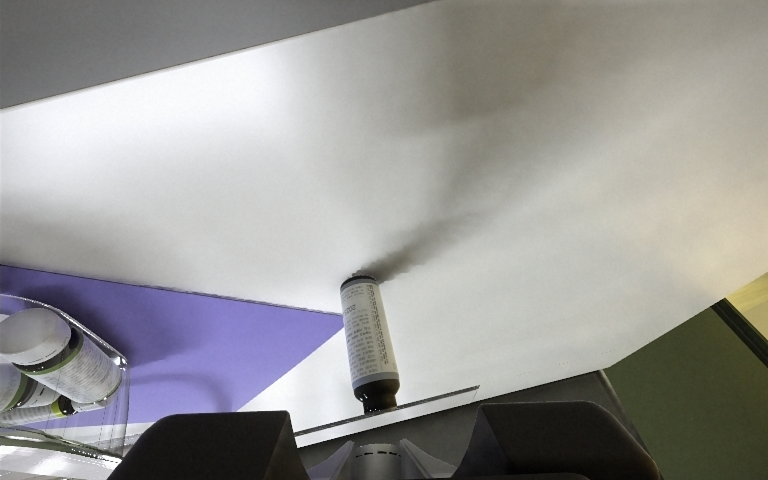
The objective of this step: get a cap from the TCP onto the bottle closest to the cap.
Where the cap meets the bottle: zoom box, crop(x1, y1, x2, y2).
crop(300, 370, 410, 480)
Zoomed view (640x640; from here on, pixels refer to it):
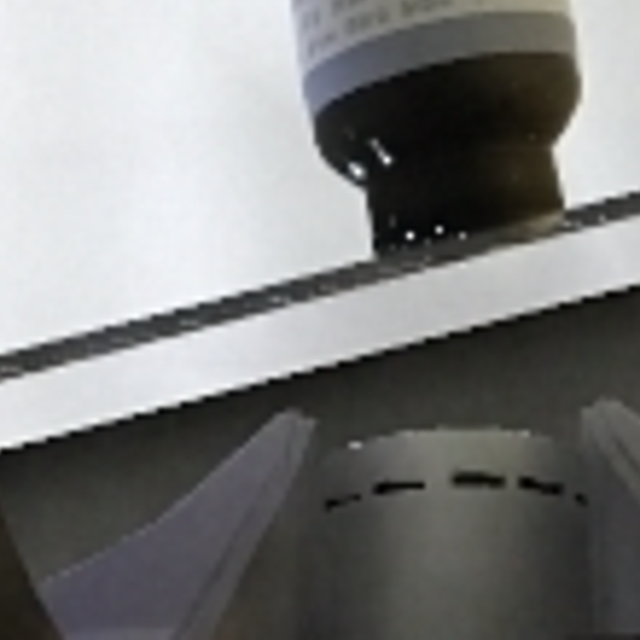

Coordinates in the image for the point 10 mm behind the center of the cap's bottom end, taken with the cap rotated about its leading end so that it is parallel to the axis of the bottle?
(475, 628)

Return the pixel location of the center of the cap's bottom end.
(450, 469)

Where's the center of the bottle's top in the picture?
(471, 235)

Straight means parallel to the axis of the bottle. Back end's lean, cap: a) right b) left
b

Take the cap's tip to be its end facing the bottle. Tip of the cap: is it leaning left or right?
Right.

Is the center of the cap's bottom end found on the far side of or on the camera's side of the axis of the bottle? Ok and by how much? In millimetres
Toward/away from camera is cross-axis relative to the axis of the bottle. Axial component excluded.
Hard to tell from this view: somewhere between 4 mm to the camera's side and 7 mm to the far side. A closer look or another angle would help.

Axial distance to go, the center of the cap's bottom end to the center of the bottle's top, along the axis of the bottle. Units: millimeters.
15 mm

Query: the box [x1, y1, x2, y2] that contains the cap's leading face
[313, 426, 587, 507]

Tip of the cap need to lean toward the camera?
Yes

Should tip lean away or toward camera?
toward

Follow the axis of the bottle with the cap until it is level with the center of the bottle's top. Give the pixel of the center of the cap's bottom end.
(416, 251)

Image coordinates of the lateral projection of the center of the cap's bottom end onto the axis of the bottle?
(509, 452)

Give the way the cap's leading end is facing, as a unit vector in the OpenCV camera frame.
[-0.03, -0.67, 0.74]
